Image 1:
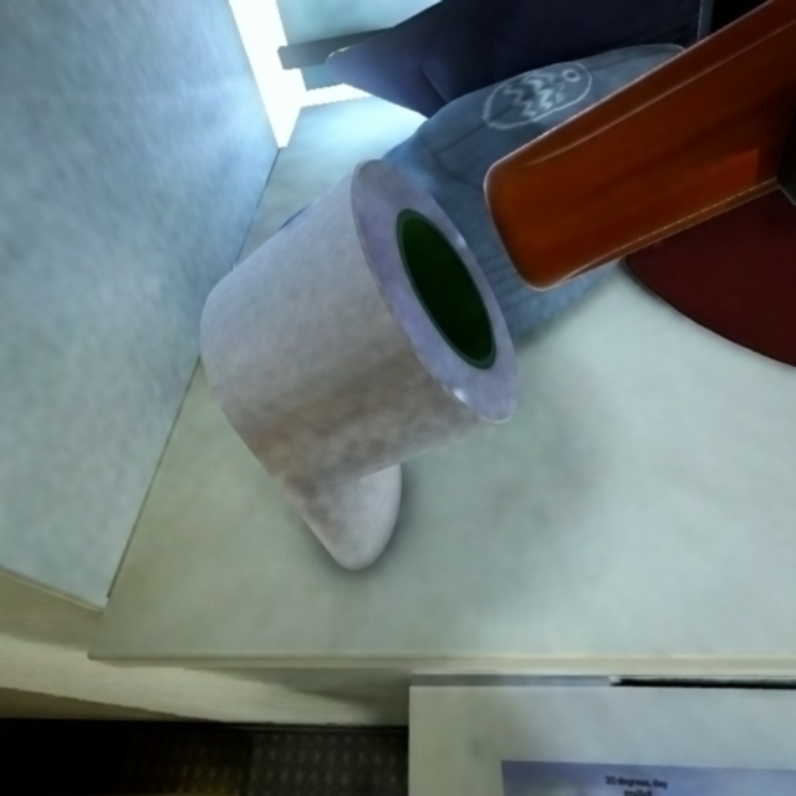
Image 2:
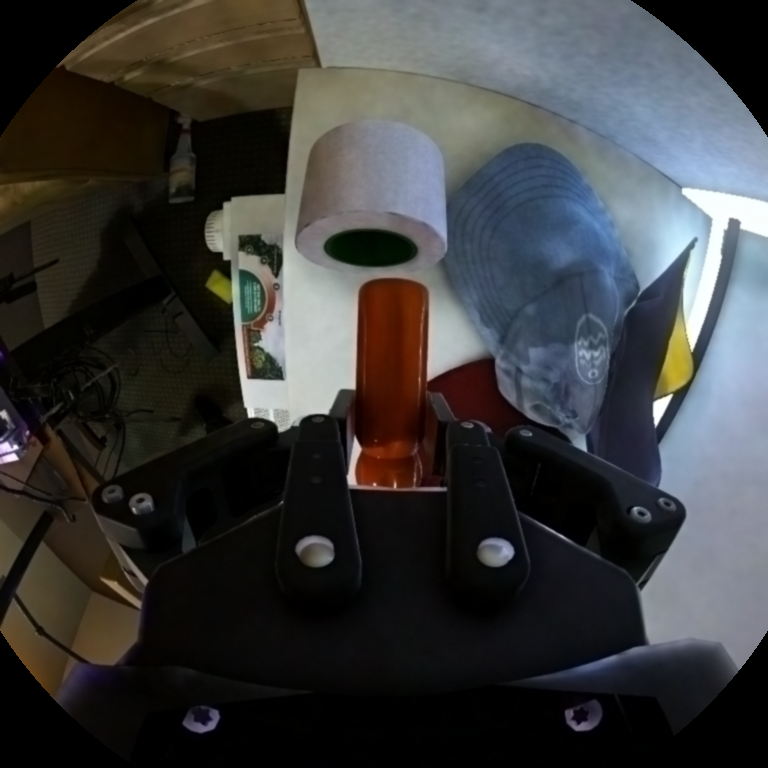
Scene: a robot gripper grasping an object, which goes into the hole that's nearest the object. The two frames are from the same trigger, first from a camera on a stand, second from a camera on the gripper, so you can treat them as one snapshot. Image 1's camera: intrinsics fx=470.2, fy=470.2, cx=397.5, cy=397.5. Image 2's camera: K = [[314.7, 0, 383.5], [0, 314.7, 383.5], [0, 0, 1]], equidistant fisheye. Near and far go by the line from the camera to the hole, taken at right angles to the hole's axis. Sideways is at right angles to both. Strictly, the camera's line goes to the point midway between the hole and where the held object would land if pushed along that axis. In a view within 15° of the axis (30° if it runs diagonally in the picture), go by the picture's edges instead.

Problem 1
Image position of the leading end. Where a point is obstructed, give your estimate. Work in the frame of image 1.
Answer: [505, 236]
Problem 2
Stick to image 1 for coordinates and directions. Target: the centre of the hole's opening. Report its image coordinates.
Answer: [451, 289]
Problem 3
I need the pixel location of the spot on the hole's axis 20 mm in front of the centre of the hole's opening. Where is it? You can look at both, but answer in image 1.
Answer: [534, 240]
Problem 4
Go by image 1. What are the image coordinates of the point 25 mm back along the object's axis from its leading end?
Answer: [621, 177]
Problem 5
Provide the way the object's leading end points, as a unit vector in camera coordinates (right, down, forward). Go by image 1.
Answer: [-0.84, 0.34, 0.42]
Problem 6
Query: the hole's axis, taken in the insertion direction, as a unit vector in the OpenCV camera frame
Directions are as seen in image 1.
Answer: [-0.78, 0.37, 0.50]
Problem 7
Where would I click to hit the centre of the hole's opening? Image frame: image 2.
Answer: [370, 250]
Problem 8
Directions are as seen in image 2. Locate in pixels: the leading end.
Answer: [394, 283]
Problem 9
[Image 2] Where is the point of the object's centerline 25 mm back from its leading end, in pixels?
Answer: [392, 342]
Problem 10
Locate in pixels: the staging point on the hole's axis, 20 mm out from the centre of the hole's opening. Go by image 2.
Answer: [368, 295]
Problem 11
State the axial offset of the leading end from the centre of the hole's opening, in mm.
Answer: 13.5
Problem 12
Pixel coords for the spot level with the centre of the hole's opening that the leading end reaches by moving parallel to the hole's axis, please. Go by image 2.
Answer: [394, 254]
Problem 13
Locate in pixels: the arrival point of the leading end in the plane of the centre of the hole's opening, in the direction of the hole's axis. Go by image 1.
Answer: [455, 267]
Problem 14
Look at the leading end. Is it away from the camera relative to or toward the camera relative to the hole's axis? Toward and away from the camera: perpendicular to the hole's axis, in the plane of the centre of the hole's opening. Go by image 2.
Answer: away
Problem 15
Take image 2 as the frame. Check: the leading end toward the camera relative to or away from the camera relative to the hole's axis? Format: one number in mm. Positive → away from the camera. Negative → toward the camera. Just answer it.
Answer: 3.5
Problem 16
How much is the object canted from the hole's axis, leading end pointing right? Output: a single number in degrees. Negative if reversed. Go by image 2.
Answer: -1
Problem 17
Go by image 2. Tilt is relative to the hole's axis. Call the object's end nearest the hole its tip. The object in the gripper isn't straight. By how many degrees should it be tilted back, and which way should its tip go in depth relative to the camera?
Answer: 6°, tip away from the camera
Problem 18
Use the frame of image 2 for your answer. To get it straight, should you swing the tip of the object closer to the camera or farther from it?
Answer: farther
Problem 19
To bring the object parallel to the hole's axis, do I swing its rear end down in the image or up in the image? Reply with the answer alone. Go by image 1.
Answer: up
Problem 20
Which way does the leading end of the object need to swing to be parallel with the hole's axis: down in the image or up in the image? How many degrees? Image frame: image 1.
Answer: 4° down
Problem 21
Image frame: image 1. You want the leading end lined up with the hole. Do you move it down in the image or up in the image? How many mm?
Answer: 3.8 mm down
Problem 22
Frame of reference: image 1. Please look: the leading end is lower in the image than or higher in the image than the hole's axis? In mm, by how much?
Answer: 3.8 mm higher
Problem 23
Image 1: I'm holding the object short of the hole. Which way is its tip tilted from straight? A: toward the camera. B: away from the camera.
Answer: A
